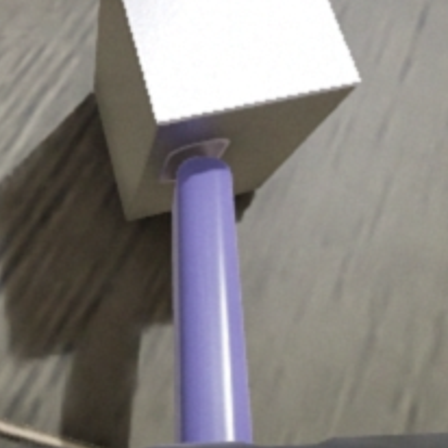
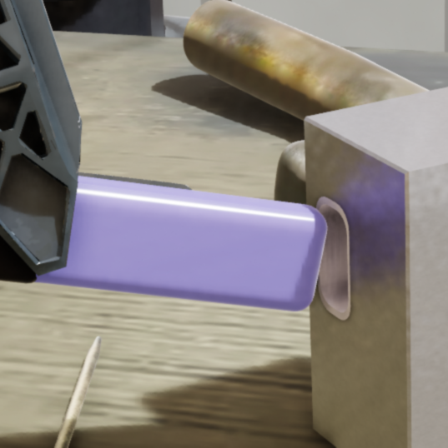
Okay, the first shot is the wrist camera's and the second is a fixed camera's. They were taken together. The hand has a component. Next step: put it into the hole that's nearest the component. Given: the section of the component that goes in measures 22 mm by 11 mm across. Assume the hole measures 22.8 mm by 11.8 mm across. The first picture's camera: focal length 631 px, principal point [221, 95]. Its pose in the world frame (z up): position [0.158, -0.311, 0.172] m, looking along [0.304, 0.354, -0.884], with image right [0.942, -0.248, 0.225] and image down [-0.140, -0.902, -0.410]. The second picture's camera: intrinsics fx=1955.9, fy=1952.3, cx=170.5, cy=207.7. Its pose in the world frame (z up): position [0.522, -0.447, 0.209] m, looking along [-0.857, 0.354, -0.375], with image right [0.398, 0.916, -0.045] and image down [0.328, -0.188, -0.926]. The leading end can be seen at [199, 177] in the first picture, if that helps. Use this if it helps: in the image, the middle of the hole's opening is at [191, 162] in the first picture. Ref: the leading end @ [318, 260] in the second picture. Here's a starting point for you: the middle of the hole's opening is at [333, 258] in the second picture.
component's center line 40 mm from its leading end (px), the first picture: [208, 377]
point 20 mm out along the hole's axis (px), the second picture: [248, 279]
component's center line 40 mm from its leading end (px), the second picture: [129, 237]
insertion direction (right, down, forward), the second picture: [0.90, -0.20, 0.39]
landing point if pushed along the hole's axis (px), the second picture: [334, 256]
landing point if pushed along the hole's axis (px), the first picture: [194, 160]
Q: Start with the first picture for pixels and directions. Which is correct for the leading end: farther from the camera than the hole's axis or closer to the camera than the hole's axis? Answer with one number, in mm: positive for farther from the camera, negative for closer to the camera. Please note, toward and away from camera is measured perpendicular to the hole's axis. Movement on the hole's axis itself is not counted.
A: -0.5
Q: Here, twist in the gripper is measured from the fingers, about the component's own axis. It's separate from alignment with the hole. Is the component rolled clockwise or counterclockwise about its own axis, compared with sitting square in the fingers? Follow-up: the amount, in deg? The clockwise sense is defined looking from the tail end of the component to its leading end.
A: clockwise, 7°
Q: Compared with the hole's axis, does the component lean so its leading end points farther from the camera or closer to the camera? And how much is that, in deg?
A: farther, 18°
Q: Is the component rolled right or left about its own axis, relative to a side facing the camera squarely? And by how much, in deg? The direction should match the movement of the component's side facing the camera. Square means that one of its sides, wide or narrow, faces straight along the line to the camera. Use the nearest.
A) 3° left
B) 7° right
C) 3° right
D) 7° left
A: B
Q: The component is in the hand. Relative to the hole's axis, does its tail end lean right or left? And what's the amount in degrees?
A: left, 12°
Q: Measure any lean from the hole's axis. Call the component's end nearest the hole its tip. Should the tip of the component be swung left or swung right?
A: It should be swung left.
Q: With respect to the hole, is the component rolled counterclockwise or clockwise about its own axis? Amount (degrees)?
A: counterclockwise, 2°
